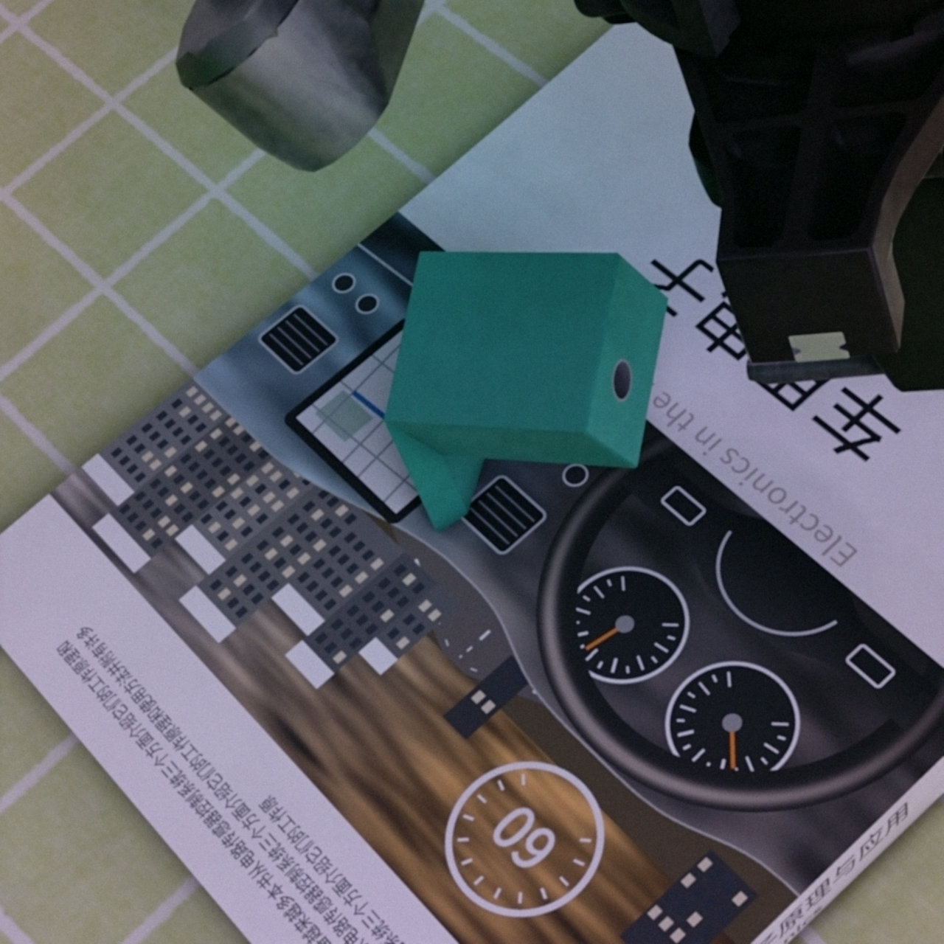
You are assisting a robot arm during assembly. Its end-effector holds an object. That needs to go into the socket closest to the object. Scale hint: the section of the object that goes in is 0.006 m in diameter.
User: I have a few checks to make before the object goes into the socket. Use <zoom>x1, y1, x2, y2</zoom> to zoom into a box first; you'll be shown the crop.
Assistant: <zoom>530, 160, 920, 550</zoom>
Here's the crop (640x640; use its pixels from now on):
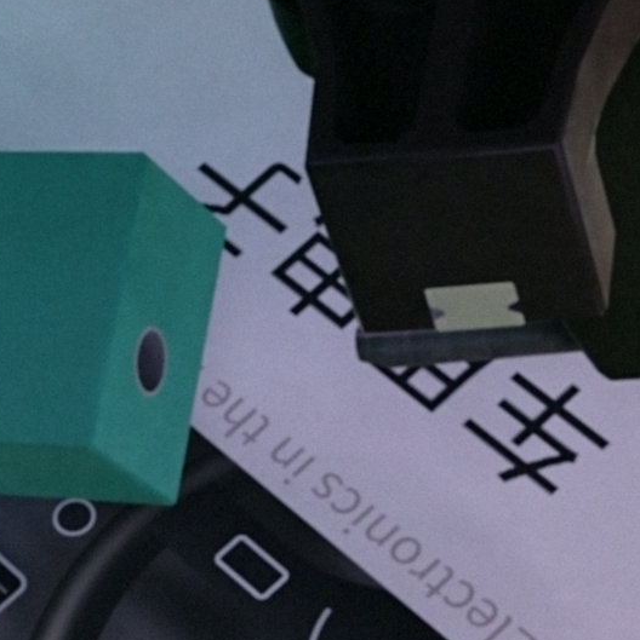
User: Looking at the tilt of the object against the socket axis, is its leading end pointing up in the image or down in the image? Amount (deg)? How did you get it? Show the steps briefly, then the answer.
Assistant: Leading end at (359, 344)
10 mm back along its center line: (447, 336)
If it were straight, that would be at (443, 347)
The difference has a component of 11.1 px up in the image
At about 9.01 px/mm, that's 11.1 / 9.01 = 1.2 mm
Its tail end leans asin(1.2 / 10) = 7° that way, so its leading end points down in the image
Answer: down, 7°
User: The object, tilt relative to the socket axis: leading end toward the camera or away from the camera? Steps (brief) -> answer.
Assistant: If it were straight, the object would be seen about 67° from end-on
It's seen about 75° from end-on
Its tail end leans 75 - 67 = 8° away from the camera, so its leading end points toward the camera
Answer: toward
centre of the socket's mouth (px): (151, 361)
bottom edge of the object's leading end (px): (361, 365)
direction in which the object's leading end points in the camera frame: [-0.92, 0.07, 0.40]
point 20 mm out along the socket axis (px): (309, 368)
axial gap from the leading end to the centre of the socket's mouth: 25.9 mm
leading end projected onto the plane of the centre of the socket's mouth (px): (153, 336)
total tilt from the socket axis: 10°
